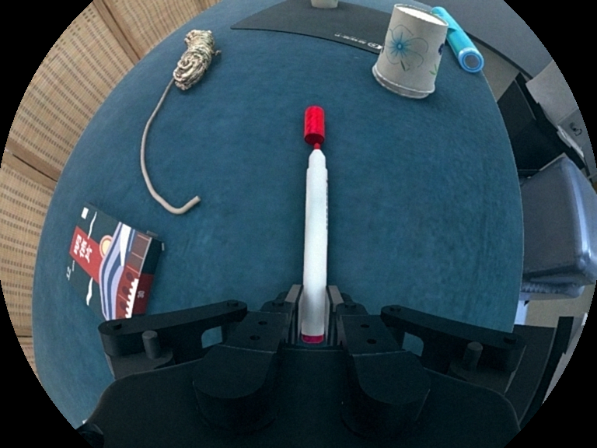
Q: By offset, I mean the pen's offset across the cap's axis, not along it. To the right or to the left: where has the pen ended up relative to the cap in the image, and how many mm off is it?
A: To the right, 2.2 mm
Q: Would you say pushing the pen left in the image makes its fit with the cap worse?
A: No
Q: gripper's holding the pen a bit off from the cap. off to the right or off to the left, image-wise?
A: to the right
